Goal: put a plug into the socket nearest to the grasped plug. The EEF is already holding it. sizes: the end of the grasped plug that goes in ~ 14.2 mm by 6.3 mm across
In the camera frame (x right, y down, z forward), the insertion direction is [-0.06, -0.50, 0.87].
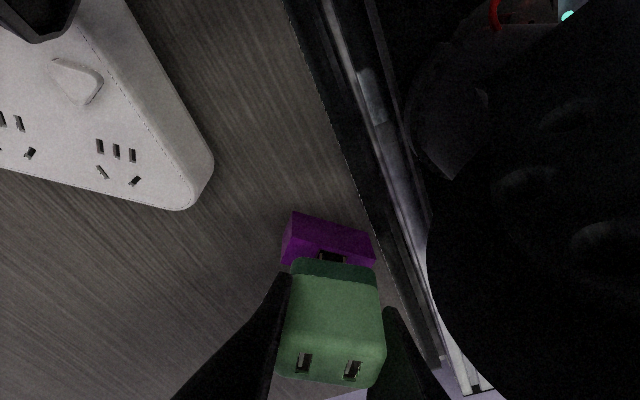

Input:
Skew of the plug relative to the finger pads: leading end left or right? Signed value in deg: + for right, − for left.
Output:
0
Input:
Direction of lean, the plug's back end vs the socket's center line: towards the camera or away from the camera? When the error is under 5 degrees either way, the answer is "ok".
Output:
ok
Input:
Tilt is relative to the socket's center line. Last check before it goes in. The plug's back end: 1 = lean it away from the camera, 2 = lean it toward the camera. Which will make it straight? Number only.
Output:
1
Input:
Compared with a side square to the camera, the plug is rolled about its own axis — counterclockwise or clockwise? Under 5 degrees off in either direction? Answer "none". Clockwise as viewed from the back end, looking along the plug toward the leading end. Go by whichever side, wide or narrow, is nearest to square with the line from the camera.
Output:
Clockwise
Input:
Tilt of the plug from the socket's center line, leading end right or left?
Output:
Right
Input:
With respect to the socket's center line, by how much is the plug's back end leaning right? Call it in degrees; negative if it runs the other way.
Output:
-7
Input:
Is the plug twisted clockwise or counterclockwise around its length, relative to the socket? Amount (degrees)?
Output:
12 degrees counterclockwise
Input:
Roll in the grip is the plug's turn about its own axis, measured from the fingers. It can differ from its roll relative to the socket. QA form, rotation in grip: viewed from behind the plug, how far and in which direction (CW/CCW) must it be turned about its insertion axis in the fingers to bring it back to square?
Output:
12° CW
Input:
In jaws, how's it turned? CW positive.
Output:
-12°
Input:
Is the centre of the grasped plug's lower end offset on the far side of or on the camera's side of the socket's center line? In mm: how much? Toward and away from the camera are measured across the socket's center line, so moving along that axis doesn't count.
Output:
5.8 mm to the camera's side
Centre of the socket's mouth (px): (330, 258)
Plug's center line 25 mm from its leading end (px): (330, 292)
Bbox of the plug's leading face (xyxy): [318, 252, 345, 264]
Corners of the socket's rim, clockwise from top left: (320, 249), (346, 256), (340, 266), (315, 260)
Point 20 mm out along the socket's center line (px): (334, 283)
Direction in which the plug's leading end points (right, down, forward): [0.06, -0.48, 0.87]
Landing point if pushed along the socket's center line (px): (330, 250)
